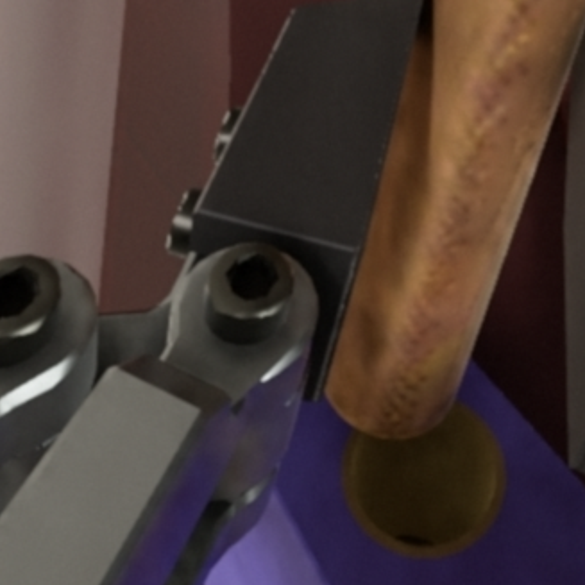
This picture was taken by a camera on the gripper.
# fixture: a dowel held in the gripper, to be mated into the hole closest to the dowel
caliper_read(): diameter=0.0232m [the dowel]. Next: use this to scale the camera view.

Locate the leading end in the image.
(388, 373)
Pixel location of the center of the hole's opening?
(424, 466)
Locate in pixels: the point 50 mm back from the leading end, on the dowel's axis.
(465, 126)
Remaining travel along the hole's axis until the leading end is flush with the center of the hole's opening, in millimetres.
18.0 mm
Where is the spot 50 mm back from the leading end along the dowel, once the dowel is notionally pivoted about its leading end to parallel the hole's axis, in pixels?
(416, 114)
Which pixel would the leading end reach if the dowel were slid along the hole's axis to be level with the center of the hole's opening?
(379, 452)
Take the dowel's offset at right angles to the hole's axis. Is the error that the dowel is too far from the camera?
Yes
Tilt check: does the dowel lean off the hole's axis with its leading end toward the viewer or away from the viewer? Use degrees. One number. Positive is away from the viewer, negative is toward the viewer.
+0.8
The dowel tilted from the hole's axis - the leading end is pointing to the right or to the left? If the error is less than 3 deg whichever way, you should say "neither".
left
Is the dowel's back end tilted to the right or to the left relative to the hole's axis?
right
